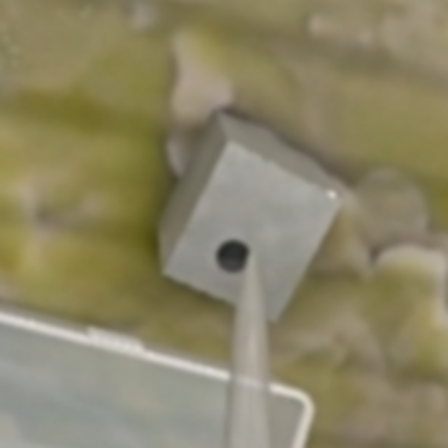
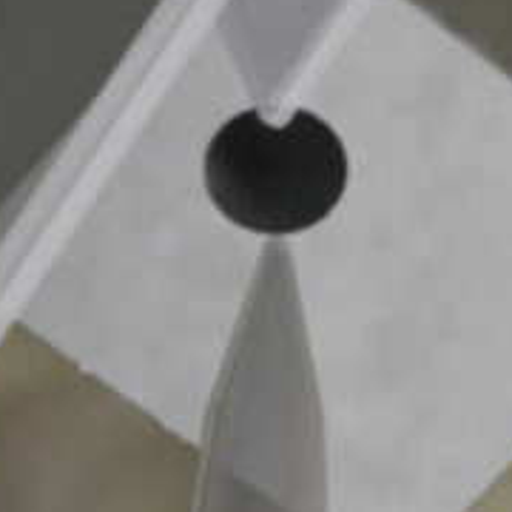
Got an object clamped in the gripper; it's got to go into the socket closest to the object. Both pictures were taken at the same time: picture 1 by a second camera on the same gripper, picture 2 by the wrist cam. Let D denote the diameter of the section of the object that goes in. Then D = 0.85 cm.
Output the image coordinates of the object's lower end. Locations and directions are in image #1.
[251, 253]
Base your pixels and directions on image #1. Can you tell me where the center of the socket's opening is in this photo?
[233, 256]
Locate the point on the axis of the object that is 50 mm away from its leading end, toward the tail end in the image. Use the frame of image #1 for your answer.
[250, 323]
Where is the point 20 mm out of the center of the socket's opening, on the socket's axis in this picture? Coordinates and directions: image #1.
[239, 277]
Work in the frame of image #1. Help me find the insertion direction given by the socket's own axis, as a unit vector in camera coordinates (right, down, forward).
[-0.20, -0.44, 0.88]
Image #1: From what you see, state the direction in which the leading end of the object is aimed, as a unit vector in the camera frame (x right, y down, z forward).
[-0.08, -0.50, 0.86]
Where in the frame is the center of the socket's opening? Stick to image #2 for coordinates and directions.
[275, 170]
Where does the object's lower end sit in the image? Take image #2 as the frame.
[276, 245]
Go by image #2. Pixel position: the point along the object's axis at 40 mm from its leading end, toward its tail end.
[262, 450]
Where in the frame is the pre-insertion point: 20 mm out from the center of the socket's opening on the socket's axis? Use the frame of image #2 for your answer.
[278, 290]
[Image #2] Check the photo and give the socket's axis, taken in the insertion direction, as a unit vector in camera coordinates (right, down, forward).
[0.00, -0.36, 0.93]
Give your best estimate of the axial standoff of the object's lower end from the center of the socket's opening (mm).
1.3 mm
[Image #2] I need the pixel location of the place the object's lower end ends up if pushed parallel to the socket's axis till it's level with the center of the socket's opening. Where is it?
[276, 237]
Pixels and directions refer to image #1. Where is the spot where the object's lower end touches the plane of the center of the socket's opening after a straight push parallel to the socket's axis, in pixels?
[251, 252]
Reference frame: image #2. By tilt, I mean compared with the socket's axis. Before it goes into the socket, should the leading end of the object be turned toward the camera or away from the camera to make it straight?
toward
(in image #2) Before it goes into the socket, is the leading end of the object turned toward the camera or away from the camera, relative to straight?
away
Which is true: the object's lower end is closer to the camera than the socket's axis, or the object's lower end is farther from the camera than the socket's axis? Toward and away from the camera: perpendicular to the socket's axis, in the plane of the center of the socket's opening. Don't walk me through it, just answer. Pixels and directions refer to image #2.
farther
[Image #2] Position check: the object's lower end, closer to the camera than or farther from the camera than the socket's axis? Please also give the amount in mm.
farther, 6.1 mm
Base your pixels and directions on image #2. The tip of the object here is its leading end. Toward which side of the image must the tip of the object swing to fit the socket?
Left
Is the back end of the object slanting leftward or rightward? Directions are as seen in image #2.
It slants leftward.
